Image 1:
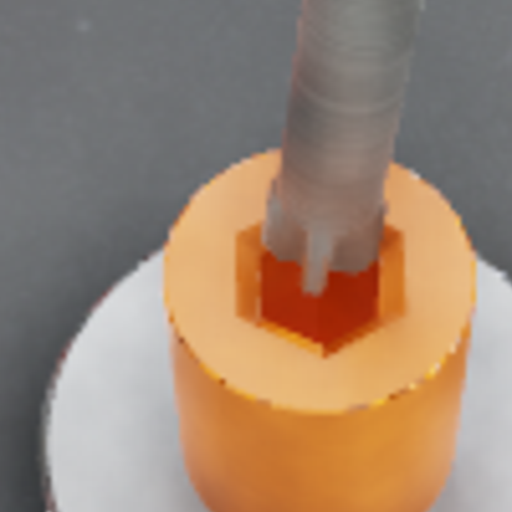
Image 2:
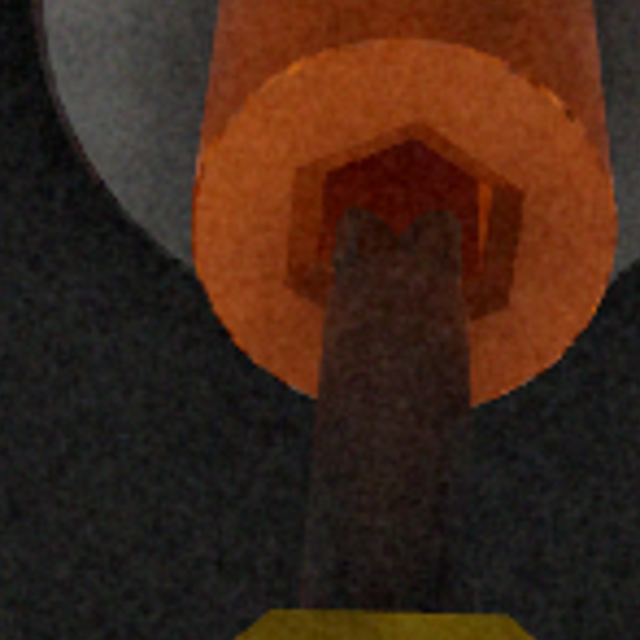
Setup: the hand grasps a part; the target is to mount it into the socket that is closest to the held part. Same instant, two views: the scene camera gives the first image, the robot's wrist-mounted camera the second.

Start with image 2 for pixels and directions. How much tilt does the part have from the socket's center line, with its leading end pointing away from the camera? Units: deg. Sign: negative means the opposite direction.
7
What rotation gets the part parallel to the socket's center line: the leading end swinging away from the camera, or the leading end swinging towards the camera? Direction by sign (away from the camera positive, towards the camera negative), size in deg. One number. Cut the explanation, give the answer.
-7
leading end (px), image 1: (317,260)
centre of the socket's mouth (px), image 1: (321,273)
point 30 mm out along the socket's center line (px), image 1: (322,73)
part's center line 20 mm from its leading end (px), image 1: (342,117)
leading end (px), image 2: (397,255)
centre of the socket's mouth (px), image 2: (403,239)
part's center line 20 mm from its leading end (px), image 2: (394,391)
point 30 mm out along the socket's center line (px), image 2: (400,507)
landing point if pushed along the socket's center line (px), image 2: (397,240)
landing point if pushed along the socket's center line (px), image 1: (317,271)
